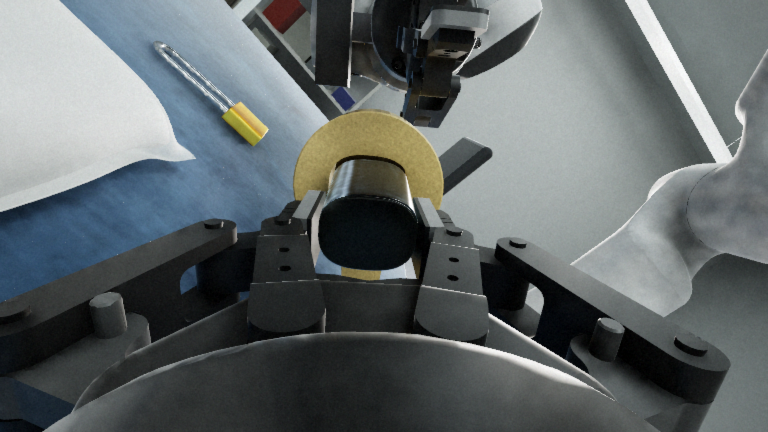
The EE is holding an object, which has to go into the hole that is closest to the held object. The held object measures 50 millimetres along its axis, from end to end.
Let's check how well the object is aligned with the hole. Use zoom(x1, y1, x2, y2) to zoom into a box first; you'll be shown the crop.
zoom(290, 90, 440, 240)
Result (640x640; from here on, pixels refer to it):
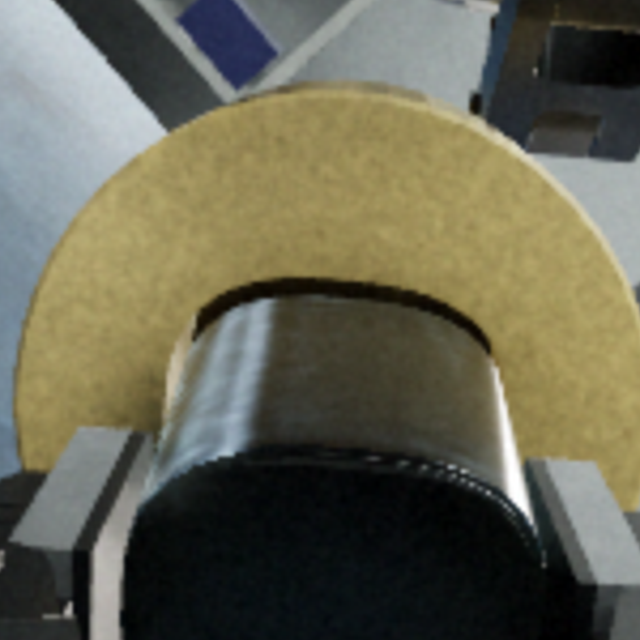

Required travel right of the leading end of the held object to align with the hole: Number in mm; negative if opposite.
-0.5

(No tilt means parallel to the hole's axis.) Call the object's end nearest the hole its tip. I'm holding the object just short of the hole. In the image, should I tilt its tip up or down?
Down

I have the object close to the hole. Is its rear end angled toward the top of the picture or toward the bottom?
Bottom

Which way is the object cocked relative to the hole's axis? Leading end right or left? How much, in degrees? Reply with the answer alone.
left, 1 degree
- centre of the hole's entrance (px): (335, 424)
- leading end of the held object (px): (339, 430)
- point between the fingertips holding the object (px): (331, 559)
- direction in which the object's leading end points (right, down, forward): [-0.03, -0.40, 0.92]
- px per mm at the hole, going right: 8.6
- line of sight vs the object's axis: 20 degrees
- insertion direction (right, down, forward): [-0.02, -0.31, 0.95]

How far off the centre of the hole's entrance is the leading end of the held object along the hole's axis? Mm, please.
Unclear from nearly end-on: about 0 to 6 mm. A look from the side would settle it.
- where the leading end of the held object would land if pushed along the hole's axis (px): (339, 426)
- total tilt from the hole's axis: 6 degrees
